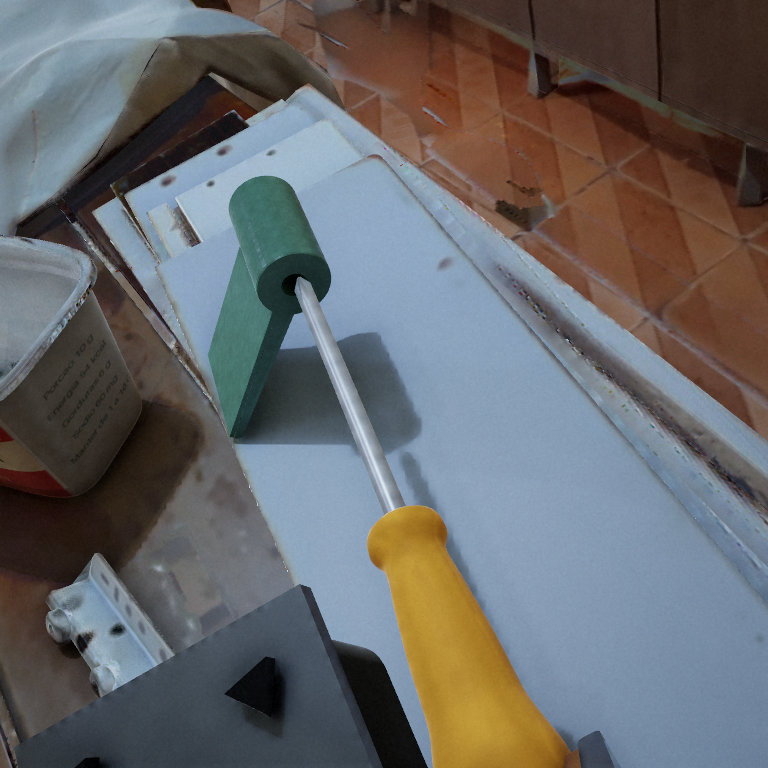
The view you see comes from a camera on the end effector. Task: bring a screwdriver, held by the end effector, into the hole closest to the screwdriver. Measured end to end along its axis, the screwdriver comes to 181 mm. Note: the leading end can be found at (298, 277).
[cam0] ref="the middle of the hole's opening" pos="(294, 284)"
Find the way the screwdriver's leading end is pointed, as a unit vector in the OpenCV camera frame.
[-0.31, -0.66, 0.68]
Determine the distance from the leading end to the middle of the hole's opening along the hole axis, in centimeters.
0.35
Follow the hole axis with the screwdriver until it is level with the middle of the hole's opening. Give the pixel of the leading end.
(295, 269)
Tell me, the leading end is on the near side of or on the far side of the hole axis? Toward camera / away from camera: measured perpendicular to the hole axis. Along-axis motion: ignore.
Near side
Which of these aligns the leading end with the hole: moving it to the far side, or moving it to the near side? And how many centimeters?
0.49 cm to the far side
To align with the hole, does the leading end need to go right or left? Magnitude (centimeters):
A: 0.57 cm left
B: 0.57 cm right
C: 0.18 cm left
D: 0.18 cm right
C
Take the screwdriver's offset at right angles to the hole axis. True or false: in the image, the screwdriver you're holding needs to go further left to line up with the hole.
True
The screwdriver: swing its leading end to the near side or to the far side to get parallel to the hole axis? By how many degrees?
0.9° to the near side
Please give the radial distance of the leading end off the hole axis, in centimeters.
0.52
